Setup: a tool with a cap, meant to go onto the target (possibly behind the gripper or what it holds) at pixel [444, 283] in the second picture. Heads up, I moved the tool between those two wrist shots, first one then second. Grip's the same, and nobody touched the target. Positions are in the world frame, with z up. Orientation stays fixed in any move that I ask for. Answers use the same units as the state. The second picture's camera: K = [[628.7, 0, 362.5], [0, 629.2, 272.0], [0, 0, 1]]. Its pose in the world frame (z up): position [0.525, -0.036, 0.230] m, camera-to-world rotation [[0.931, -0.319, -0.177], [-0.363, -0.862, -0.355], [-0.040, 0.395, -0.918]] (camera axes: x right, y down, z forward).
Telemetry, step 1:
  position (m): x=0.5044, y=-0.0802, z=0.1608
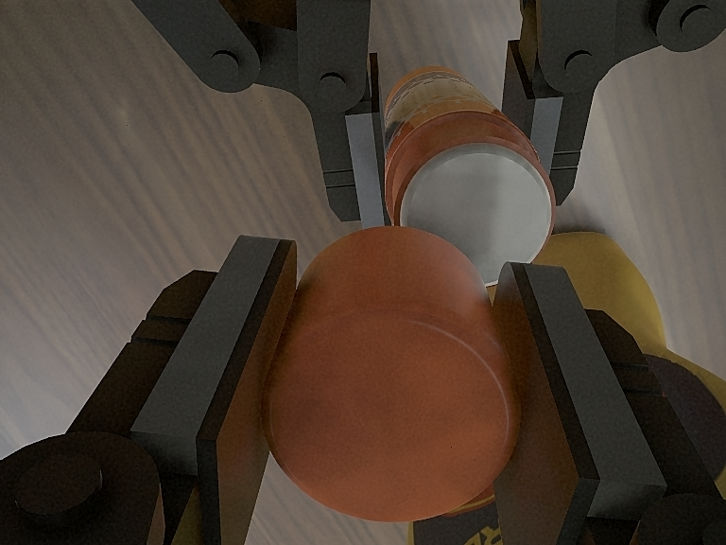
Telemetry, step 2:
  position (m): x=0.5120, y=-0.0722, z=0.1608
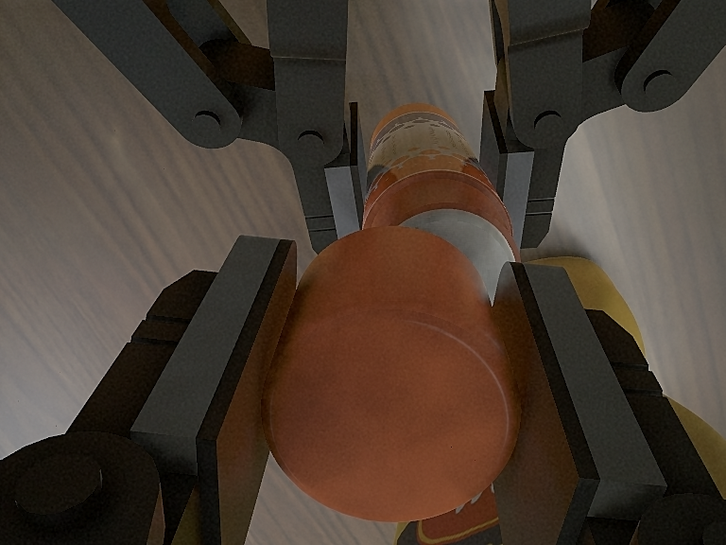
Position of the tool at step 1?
x=0.5044, y=-0.0802, z=0.1608
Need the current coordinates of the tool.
x=0.5120, y=-0.0722, z=0.1608
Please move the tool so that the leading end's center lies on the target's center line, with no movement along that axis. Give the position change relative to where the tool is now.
x=0.0078, y=-0.0031, z=0.0000
